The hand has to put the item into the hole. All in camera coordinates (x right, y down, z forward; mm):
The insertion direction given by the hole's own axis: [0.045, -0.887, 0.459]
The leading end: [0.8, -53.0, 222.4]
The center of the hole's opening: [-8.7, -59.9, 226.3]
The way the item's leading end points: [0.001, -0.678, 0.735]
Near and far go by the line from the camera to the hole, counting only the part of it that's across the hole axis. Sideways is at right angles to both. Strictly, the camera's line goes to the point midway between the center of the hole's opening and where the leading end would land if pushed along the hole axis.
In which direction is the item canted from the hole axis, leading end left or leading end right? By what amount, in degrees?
1° left
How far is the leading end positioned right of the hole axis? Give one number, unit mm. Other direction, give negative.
10
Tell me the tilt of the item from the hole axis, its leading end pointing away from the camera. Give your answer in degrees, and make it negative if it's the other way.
20
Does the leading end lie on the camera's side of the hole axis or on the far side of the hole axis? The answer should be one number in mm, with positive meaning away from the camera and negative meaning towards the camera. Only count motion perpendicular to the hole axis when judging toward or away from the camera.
-1
